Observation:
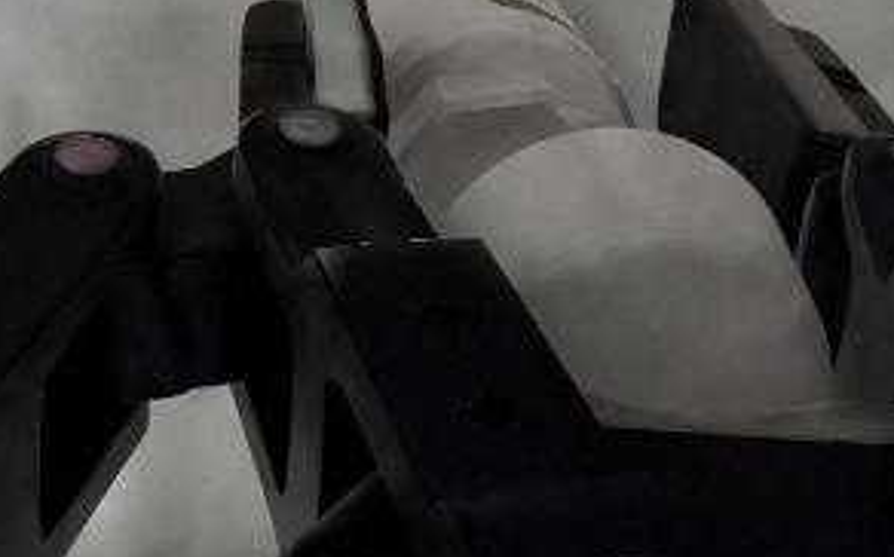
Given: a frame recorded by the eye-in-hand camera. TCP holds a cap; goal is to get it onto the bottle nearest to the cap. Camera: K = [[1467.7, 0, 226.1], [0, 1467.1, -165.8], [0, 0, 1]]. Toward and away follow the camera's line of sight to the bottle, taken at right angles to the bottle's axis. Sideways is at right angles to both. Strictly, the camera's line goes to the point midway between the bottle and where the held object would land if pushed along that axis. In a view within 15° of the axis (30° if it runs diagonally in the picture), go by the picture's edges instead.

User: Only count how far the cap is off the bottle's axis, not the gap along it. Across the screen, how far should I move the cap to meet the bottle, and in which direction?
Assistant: 2.7 mm to the left
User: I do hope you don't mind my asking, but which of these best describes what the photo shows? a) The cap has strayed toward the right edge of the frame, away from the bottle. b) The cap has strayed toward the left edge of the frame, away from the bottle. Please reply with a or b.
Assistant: a
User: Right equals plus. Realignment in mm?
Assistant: -2.7 mm
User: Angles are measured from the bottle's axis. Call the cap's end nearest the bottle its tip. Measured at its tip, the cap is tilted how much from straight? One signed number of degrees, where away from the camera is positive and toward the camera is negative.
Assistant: -6°
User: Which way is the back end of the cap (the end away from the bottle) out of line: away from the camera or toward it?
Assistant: Away from the camera
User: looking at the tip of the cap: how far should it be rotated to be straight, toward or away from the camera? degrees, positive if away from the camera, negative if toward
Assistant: +6°
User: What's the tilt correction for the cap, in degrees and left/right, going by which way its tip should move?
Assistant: 4° left
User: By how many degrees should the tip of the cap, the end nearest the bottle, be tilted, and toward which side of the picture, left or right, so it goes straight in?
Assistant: 4° to the left
